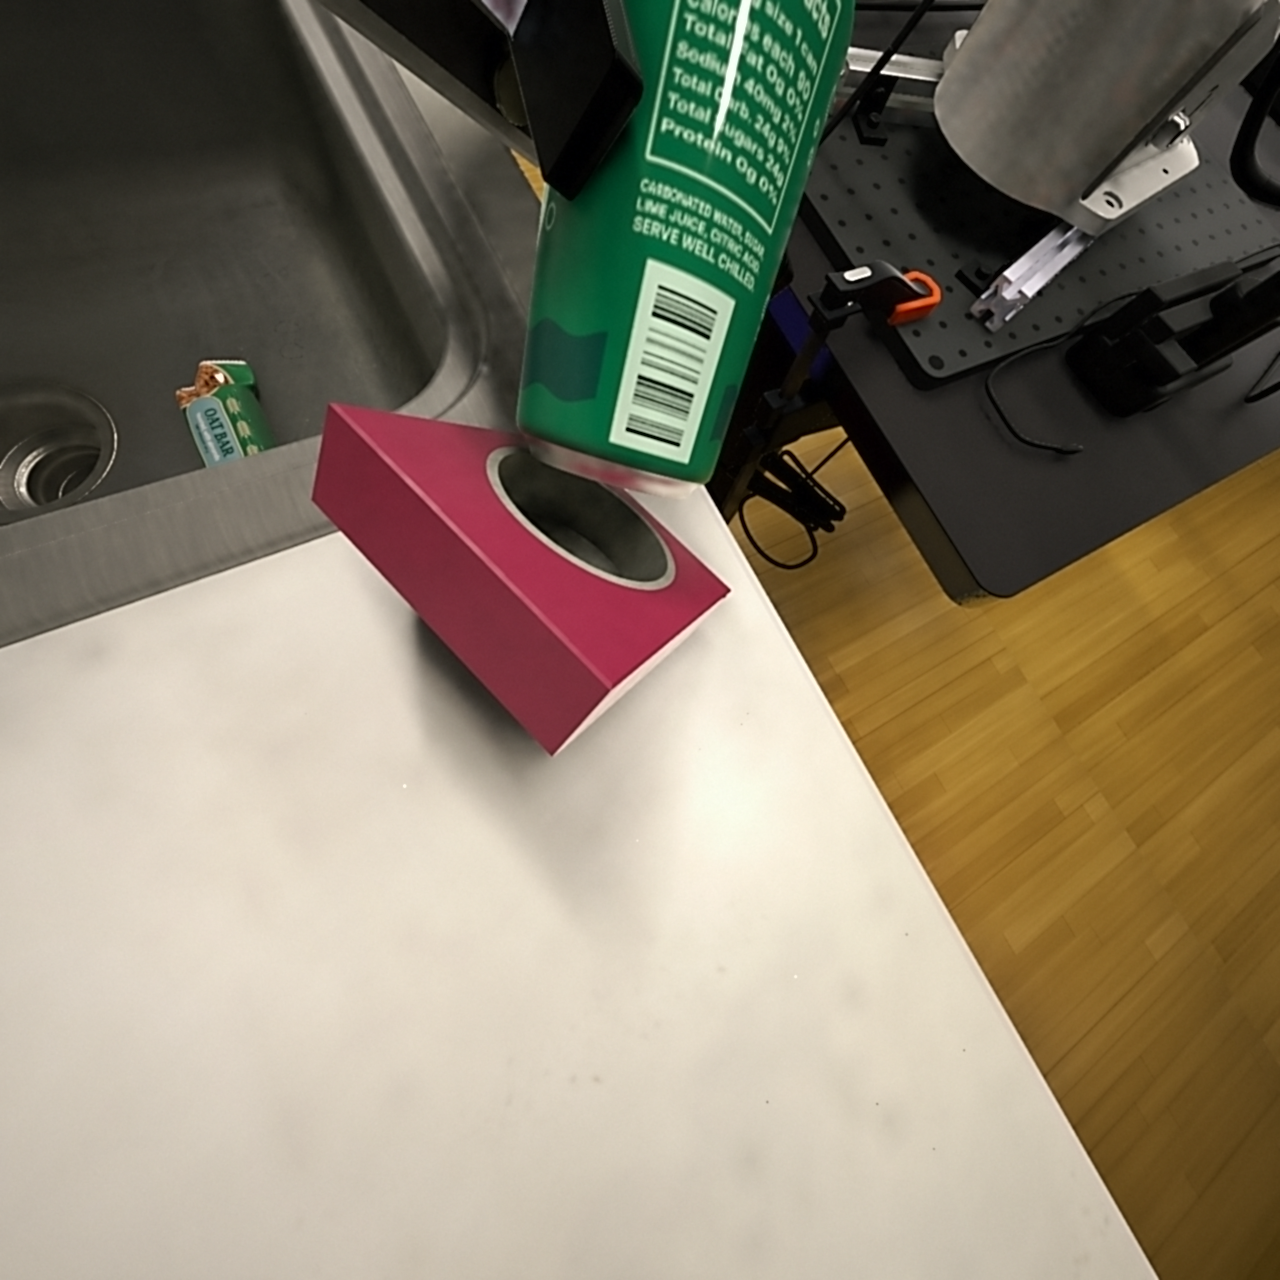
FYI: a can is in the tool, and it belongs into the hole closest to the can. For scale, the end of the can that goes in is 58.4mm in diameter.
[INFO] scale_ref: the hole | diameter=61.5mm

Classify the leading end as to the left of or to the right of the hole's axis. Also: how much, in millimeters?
Left, 0.9 mm

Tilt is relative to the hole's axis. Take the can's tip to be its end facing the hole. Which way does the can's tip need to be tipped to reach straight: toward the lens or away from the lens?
Away from the lens, by 11°.

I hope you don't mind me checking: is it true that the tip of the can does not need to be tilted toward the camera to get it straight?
Yes

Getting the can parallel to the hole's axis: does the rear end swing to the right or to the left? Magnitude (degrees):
Right, 20°
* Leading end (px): [611, 476]
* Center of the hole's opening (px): [591, 514]
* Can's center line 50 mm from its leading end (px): [656, 272]
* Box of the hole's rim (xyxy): [497, 453, 667, 582]
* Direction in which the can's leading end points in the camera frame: [-0.26, 0.87, 0.42]
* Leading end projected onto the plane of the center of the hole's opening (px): [588, 513]
